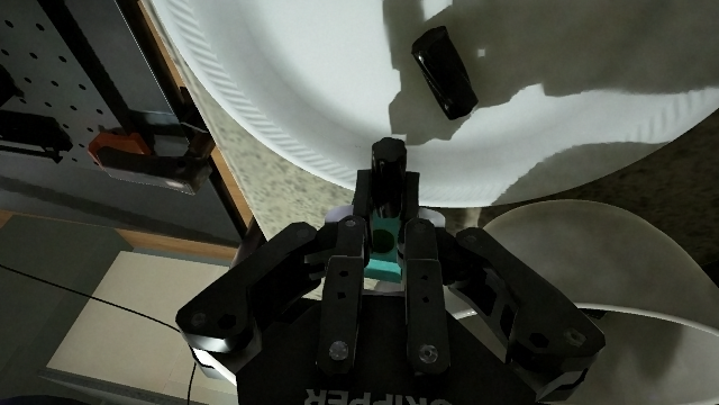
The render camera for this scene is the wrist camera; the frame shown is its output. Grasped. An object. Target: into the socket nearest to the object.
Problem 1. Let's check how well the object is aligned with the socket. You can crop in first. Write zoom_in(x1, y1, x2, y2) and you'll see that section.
zoom_in(300, 120, 500, 320)
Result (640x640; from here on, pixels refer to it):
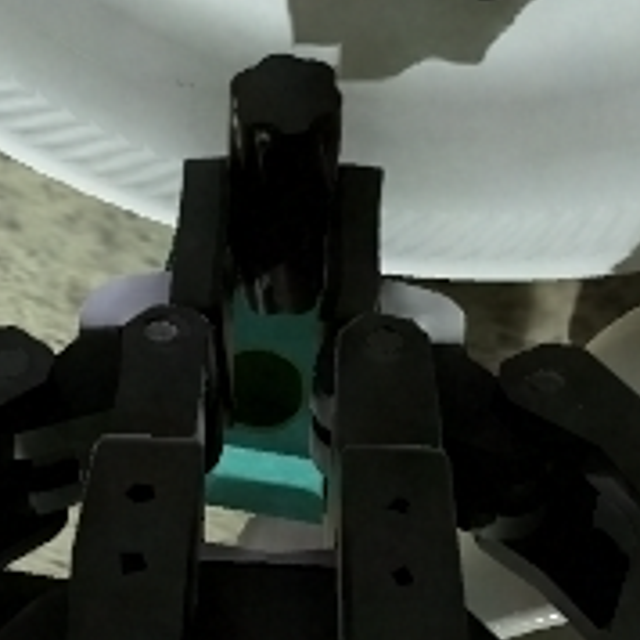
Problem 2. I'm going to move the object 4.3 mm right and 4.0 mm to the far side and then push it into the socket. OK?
Not yet. That move goes the wrong way. Tilt the object's tail end 4° to the near side, pivoting on its leading end. Move the object 4.3 mm left and 4.0 mm to the far side. Then guide it straight in.
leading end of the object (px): [280, 283]
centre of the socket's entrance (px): [258, 387]
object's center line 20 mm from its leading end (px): [279, 197]
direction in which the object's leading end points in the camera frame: [0.06, 0.65, 0.75]
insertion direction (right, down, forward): [0.07, 0.60, 0.79]
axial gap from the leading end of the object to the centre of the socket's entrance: 37.9 mm
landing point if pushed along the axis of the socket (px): [282, 405]
